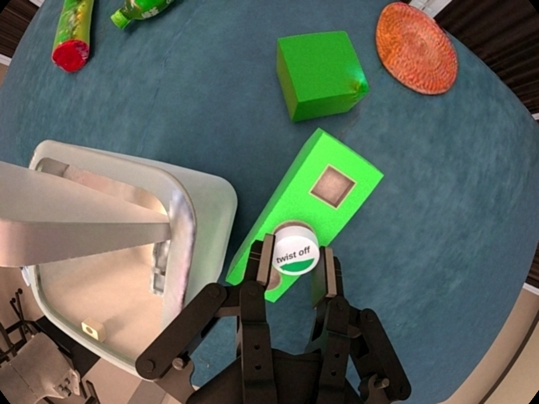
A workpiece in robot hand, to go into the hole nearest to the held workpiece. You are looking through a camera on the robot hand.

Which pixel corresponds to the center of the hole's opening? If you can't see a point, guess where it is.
(293, 239)

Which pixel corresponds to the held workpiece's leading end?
(294, 246)

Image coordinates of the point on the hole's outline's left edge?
(272, 239)

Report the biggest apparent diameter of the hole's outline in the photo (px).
42 px

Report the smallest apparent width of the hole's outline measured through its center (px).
34 px

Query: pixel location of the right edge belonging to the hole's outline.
(314, 239)

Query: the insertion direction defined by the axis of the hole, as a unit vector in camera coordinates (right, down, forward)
[0.09, -0.43, 0.90]

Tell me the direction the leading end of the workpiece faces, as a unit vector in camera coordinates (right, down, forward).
[0.05, -0.40, 0.92]

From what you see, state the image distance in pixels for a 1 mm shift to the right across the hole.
1.2

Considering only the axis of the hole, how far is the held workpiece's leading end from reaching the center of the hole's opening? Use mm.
27 mm

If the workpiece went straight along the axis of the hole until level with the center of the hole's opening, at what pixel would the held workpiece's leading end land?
(294, 226)

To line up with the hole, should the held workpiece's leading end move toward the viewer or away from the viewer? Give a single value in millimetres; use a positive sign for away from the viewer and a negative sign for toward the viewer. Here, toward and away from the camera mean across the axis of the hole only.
+13

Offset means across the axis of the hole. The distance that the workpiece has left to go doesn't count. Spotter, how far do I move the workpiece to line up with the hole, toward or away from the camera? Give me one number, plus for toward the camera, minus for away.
-13 mm

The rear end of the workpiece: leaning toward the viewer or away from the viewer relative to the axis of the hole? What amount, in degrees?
Toward, 2.0 deg

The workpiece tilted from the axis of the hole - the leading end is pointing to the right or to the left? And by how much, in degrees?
Left, 2.5 deg

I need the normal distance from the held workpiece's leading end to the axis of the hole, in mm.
13 mm
